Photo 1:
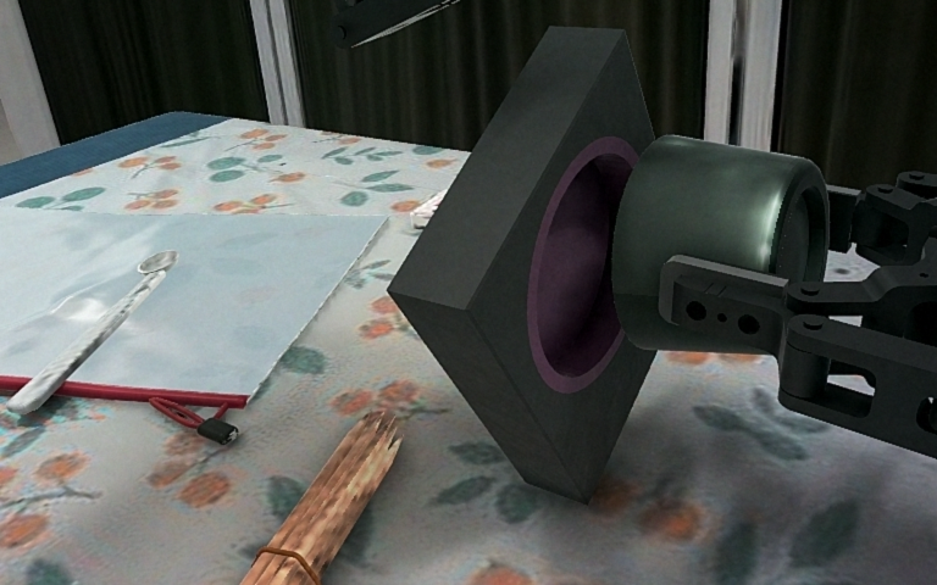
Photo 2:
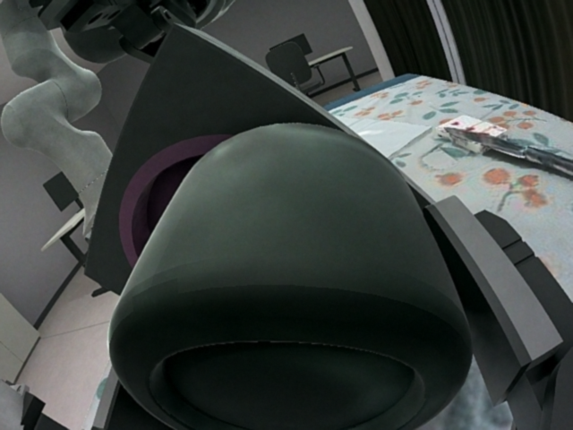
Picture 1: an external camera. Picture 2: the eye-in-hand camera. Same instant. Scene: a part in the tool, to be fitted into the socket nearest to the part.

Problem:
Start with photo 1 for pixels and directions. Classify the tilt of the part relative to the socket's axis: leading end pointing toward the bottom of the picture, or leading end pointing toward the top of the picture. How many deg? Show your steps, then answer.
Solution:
Leading end at (662, 243)
50 mm back along its center line: (803, 258)
If it were straight, that would be at (803, 268)
The difference has a component of 9.6 px toward the top of the picture
At about 3.05 px/mm, that's 9.6 / 3.05 = 3.1 mm
Its back end leans asin(3.1 / 50) = 4° that way, so its leading end points toward the bottom of the picture
So: down, 4°
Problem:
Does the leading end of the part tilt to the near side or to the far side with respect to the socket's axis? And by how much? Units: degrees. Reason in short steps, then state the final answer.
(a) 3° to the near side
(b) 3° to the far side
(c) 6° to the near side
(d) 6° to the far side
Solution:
Leading end at (662, 243)
50 mm back along its center line: (803, 258)
If it were straight, that would be at (803, 268)
The difference has a component of 1.7 px to the near side
At about 0.73 px/mm, that's 1.7 / 0.73 = 2.3 mm
Its back end leans asin(2.3 / 50) = 3° that way, so its leading end points to the far side
So: b
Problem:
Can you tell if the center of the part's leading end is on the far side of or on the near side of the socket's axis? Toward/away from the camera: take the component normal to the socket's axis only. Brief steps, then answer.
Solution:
Photo 1: leading end at (662, 243), socket at (595, 267)
Photo 2: leading end at (293, 255), socket at (230, 257)
Let g be the gap along the axis, d the offset away from photo 1's camera, and s the offset downward in photo 1
s ≈ -12.6 mm
In photo 1 it looks 21.6 mm out along the axis: 0.91 g + 0.42 d + 0.01 s = 21.6
In photo 2 it looks 18.0 mm across the axis (right is positive): 0.96 d + 0.27 s = 18.0
Solving: g = 13.6 mm, d = 22.3 mm
So: far side
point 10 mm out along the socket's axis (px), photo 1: (621, 272)
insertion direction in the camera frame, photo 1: [-0.82, -0.20, 0.54]
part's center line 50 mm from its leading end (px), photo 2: (286, 420)
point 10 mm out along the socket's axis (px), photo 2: (226, 276)
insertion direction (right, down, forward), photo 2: [0.00, -0.51, 0.86]
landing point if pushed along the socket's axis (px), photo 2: (293, 230)
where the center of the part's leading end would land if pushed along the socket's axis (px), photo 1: (627, 237)
